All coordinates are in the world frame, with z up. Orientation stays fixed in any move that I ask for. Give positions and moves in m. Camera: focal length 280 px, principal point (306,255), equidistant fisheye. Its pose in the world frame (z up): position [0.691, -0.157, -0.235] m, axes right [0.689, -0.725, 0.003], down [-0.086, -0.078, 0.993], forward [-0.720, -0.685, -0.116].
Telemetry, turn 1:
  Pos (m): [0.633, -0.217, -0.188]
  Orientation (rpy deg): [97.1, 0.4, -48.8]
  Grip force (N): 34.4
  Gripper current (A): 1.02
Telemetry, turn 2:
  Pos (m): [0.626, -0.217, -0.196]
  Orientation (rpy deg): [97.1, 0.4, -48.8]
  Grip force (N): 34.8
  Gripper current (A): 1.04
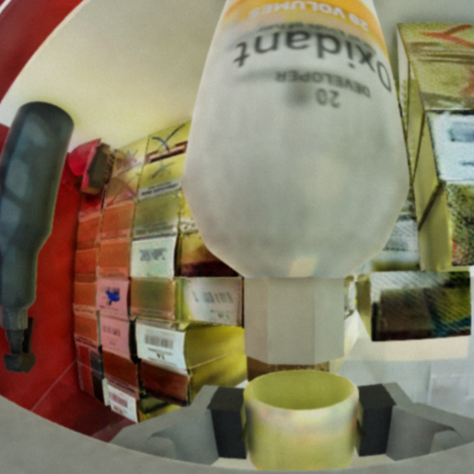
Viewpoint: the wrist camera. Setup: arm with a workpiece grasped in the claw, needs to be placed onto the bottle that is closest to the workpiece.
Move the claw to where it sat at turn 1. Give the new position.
[0.633, -0.217, -0.188]
